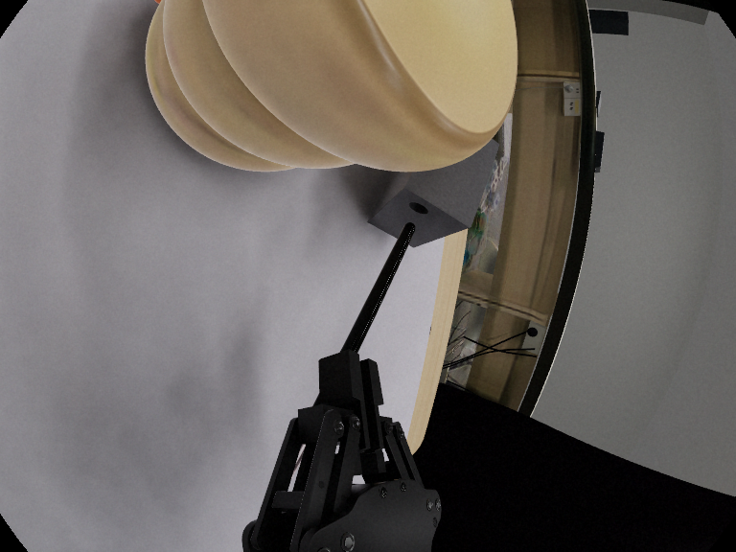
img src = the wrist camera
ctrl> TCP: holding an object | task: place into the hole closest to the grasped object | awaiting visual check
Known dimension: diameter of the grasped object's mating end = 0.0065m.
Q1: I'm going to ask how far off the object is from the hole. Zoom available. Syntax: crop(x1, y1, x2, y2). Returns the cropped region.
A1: crop(360, 190, 460, 290)
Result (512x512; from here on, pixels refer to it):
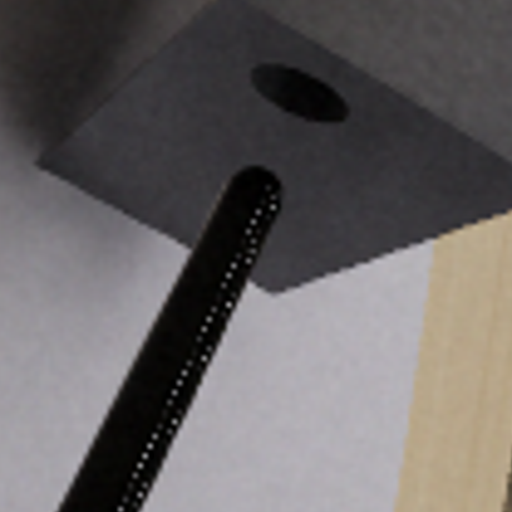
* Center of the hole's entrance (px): [299, 94]
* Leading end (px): [264, 171]
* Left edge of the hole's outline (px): [250, 72]
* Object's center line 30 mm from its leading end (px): [131, 447]
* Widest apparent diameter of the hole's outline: 107 px
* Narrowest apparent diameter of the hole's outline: 43 px
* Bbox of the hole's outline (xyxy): [249, 64, 348, 123]
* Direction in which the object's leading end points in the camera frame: [0.43, -0.86, 0.27]
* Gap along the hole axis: 5.9 mm
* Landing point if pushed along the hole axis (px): [289, 119]
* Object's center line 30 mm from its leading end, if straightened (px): [131, 458]
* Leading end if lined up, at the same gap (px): [274, 148]

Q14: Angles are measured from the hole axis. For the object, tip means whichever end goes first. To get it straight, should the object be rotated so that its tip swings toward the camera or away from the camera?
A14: Toward the camera

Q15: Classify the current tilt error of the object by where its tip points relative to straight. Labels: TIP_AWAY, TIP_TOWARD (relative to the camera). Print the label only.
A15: TIP_AWAY

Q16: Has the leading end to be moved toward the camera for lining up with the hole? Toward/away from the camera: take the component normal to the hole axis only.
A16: Yes

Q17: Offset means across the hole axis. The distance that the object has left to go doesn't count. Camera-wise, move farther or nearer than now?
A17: Nearer
